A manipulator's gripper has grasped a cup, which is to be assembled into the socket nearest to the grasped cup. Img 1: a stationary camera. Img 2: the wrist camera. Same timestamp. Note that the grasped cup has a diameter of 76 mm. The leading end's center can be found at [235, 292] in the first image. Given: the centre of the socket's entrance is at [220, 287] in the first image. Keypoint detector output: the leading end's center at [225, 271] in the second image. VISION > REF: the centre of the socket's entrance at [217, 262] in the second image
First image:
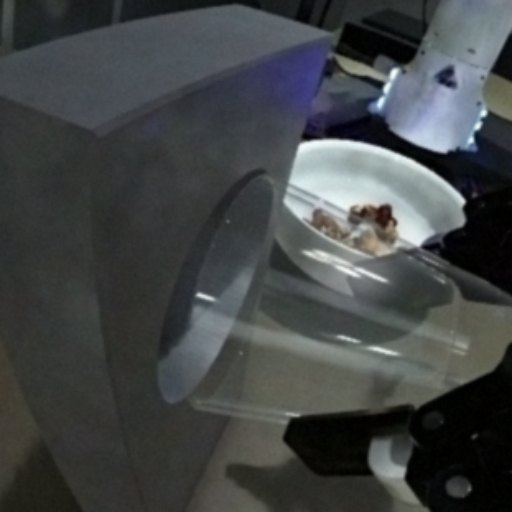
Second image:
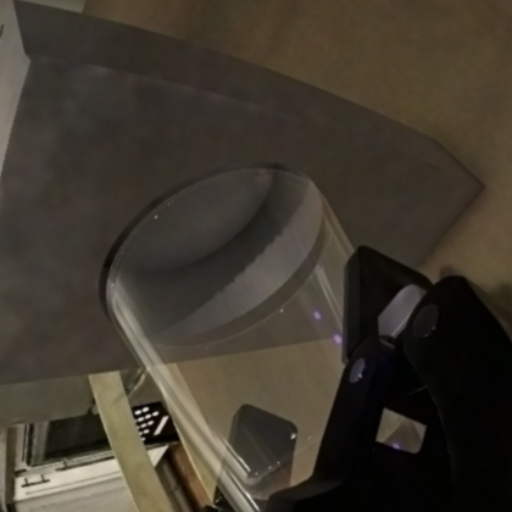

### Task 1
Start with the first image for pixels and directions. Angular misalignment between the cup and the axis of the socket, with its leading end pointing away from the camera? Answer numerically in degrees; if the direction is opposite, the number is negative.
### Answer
1

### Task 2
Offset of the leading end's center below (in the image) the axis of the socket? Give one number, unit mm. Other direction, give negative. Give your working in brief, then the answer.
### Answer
Leading end at [235, 292], socket at [220, 287]
Gap along the axis ≈ 4.8 mm
Pushed straight in, it lands at [221, 286]
Its miss has a component of 1.7 px up in the image
Scale that way ≈ 3.19 px/mm
Offset = 1.7 / 3.19 = 0.5 mm
Final answer: -0.5

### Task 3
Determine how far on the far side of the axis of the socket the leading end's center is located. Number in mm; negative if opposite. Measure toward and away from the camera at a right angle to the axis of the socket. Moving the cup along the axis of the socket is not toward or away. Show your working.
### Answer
The first image: leading end at [235, 292], socket at [220, 287]
The second image: leading end at [225, 271], socket at [217, 262]
Let g be the gap along the axis, d the offset away from the first image's camera, and s the offset downward in the first image
s ≈ -0.5 mm
In the first image it looks 4.8 mm out along the axis: 0.96 g + 0.27 d = 4.8
In the second image it looks 0.6 mm across the axis (right is positive): 1.0 d - 0.03 s = 0.6
Solving: g = 4.8 mm, d = 0.6 mm
Final answer: 0.6
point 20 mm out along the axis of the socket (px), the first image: [277, 312]
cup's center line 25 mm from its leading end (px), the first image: [309, 316]
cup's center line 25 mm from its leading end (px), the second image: [260, 332]
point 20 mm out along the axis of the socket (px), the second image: [246, 310]
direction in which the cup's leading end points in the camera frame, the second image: [-0.45, -0.70, 0.55]
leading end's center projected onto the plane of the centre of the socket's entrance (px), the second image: [219, 260]

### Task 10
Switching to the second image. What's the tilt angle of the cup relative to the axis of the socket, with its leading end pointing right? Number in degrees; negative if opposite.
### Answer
1
